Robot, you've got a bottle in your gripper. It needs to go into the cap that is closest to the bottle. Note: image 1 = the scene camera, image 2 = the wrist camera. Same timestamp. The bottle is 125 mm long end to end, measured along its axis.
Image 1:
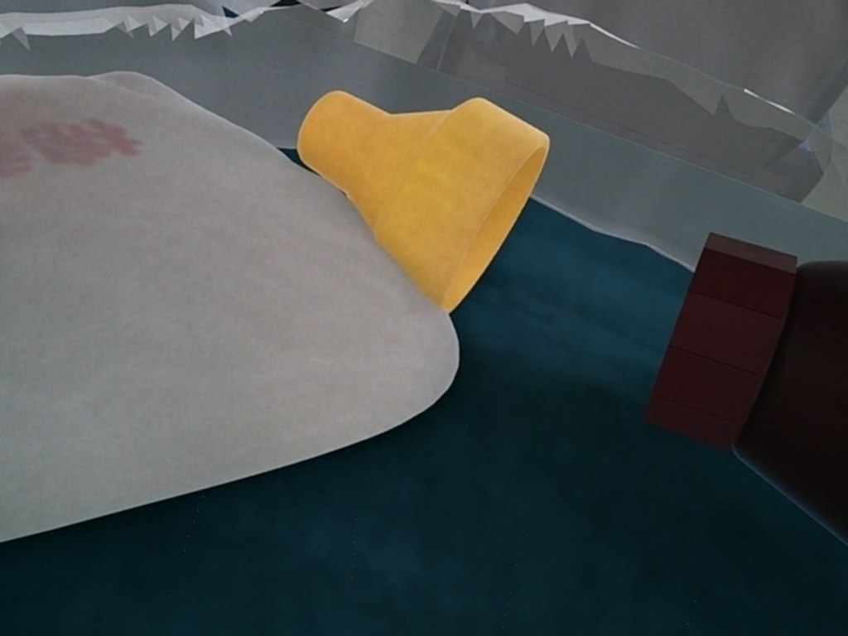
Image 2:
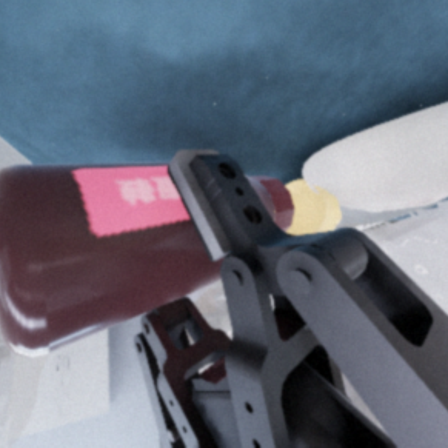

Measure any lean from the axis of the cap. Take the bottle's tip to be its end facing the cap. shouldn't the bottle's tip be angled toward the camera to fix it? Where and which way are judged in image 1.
yes
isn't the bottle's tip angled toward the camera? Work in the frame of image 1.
no
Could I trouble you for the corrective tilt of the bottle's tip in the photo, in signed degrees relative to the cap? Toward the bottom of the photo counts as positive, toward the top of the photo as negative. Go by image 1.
-13°
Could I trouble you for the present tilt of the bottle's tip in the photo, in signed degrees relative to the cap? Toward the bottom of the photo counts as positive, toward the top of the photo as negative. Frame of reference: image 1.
+13°
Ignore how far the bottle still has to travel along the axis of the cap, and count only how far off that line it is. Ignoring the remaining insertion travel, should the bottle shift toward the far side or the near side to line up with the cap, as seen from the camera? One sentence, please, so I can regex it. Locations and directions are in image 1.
It should shift toward the far side.
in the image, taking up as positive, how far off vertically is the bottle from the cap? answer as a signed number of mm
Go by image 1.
+1.8 mm
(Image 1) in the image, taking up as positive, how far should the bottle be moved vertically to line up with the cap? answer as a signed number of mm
-1.8 mm
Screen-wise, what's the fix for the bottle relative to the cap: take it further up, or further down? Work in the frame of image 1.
Take it further down on the screen.
